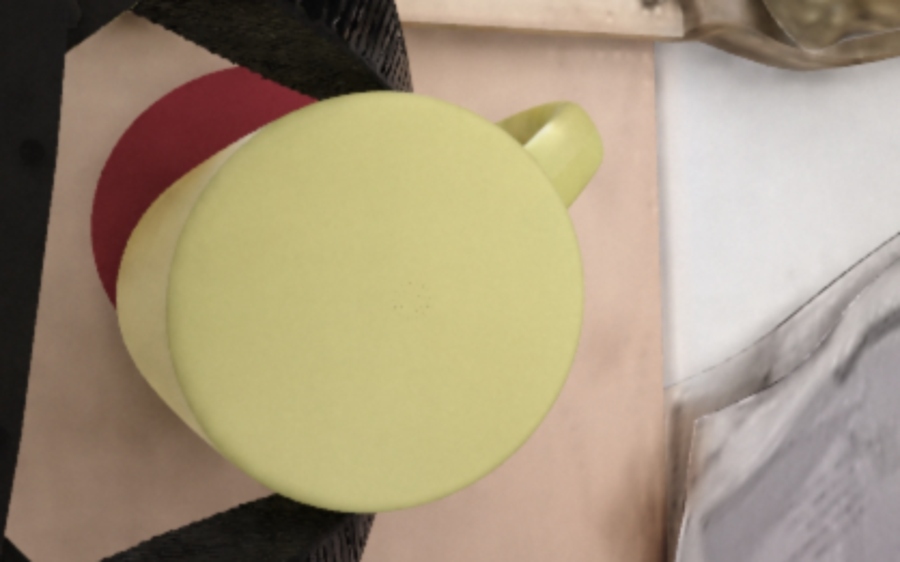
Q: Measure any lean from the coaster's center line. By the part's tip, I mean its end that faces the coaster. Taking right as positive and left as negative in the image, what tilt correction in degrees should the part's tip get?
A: 2°
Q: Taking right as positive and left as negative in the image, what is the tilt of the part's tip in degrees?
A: -2°
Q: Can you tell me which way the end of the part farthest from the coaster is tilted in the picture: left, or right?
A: Right
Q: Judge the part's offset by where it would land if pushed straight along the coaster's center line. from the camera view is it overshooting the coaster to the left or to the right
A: to the left
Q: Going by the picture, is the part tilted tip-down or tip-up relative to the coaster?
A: tip-down
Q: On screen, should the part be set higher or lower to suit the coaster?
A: higher
